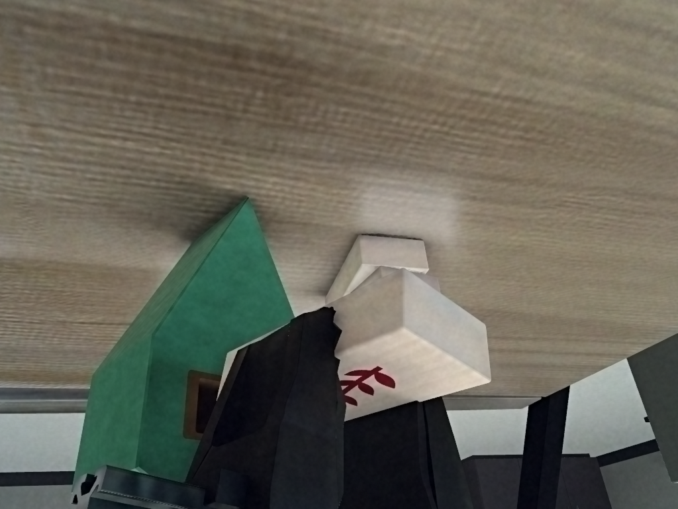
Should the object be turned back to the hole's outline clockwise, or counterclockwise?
counterclockwise
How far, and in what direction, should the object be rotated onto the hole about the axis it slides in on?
10 degrees counterclockwise
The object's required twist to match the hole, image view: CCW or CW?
CCW
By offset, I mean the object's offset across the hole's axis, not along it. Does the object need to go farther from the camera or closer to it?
Farther from the camera, by 1.9 mm.
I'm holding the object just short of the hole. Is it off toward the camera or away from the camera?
It's off toward the camera.
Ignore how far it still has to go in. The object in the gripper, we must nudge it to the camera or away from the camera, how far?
Away from the camera, 1.9 mm.
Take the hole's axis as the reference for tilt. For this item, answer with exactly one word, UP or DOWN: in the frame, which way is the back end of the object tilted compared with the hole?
DOWN
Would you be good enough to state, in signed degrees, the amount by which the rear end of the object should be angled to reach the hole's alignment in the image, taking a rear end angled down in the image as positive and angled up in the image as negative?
-2°
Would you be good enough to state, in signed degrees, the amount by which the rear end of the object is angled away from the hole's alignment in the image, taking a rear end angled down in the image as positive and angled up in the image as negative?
+2°
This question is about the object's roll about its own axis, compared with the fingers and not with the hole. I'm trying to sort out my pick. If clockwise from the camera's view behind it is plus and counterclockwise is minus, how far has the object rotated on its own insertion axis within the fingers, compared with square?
2°
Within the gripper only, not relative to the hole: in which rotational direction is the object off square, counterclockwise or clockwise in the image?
Clockwise
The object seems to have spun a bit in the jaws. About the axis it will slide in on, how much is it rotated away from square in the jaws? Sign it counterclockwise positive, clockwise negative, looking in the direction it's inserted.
-2°
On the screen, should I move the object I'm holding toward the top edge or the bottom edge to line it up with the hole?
bottom
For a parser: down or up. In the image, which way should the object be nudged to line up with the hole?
down
